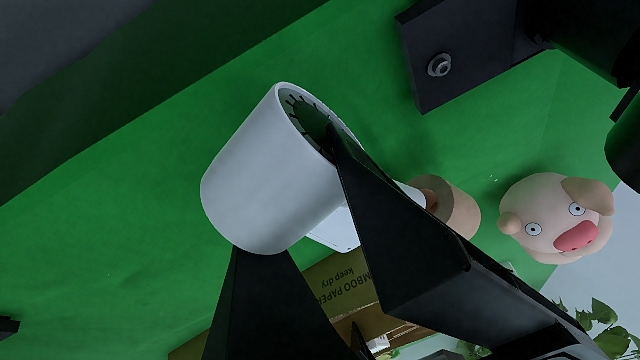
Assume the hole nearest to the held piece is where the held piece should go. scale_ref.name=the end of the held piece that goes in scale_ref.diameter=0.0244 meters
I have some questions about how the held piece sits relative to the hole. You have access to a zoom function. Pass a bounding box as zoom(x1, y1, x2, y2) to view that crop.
zoom(380, 160, 480, 260)
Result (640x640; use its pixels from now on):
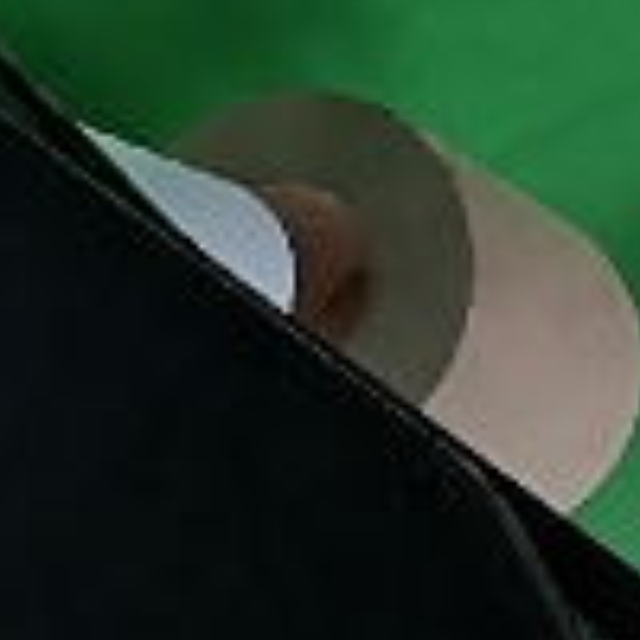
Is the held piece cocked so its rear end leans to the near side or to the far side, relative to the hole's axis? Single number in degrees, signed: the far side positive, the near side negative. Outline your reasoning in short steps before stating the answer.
If it were straight, the held piece would be seen about 32° from end-on
It's seen about 24° from end-on
Its rear end leans 32 - 24 = 8° to the near side, so its leading end points to the far side
Final answer: -8
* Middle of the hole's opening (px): [273, 281]
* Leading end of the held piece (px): [197, 282]
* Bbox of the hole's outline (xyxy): [182, 183, 371, 381]
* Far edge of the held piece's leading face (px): [110, 242]
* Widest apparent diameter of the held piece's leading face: 205 px
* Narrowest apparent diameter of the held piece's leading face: 194 px
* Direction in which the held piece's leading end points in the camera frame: [0.63, 0.18, 0.75]
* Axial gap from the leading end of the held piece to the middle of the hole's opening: 15.8 mm
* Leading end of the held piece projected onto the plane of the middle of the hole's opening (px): [262, 311]
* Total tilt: 9°
